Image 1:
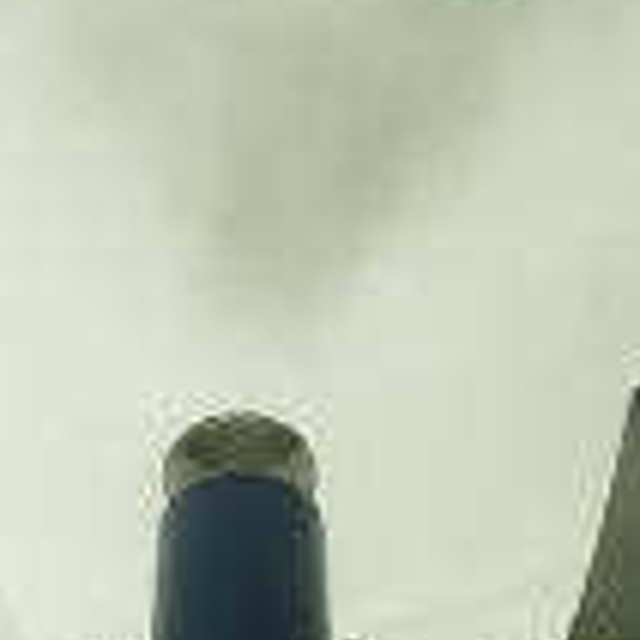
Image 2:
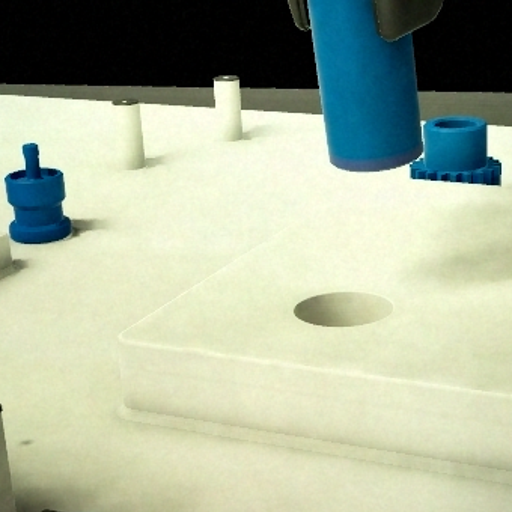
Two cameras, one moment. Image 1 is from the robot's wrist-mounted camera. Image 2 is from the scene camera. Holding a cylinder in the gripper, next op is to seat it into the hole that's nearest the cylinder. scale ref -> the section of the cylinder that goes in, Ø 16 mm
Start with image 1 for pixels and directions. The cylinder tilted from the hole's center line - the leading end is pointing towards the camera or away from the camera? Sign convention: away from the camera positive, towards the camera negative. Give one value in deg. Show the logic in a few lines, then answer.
Leading end at [241, 532]
10 mm back along its center line: [240, 603]
If it were straight, that would be at [241, 593]
The difference has a component of 9.8 px away from the camera
At about 8.61 px/mm, that's 9.8 / 8.61 = 1.1 mm
Its back end leans asin(1.1 / 10) = 6° that way, so its leading end points towards the camera
=> -6

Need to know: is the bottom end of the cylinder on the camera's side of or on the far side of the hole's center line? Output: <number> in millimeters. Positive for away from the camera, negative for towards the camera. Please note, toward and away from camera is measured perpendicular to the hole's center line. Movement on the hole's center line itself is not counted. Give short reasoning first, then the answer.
Image 1: leading end at [241, 532], hole at [240, 478]
Image 2: leading end at [376, 157], hole at [343, 307]
Let g be the gap along the axis, d the offset away from image 1's camera, and s the offset to the right in image 1
s ≈ 0.1 mm
In image 1 it looks 5.3 mm out along the axis: 0.54 g + 0.84 d = 5.3
In image 2 it looks 25.1 mm out along the axis: 0.94 g - 0.25 d - 0.25 s = 25.1
Solving: g = 24.3 mm, d = -9.3 mm
=> -9.3

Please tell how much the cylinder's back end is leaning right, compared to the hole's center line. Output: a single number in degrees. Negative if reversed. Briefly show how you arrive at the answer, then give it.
Leading end at [241, 532]
10 mm back along its center line: [240, 603]
If it were straight, that would be at [241, 593]
The difference has a component of 0.8 px left
At about 11.16 px/mm, that's 0.8 / 11.16 = 0.1 mm
Its back end leans asin(0.1 / 10) = 1° that way, so its leading end points right
=> -1
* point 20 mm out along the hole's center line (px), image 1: [240, 584]
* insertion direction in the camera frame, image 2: [0.03, 0.94, 0.35]
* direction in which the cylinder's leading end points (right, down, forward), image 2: [0.11, 0.90, 0.42]
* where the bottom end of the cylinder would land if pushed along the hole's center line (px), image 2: [381, 292]
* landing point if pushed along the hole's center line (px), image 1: [240, 404]
